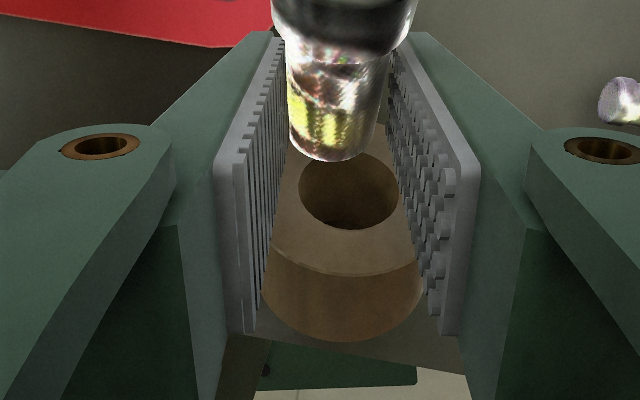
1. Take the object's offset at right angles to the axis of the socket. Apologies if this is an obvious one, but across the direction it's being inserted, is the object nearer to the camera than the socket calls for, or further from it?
nearer
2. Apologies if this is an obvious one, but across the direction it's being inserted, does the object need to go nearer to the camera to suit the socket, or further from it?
further
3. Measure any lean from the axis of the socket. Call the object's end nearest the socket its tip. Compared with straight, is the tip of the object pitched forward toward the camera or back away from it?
The tip is pitched back away from the camera.
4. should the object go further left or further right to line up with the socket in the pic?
further right
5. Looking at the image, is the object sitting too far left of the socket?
Yes
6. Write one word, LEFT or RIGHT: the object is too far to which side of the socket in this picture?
LEFT
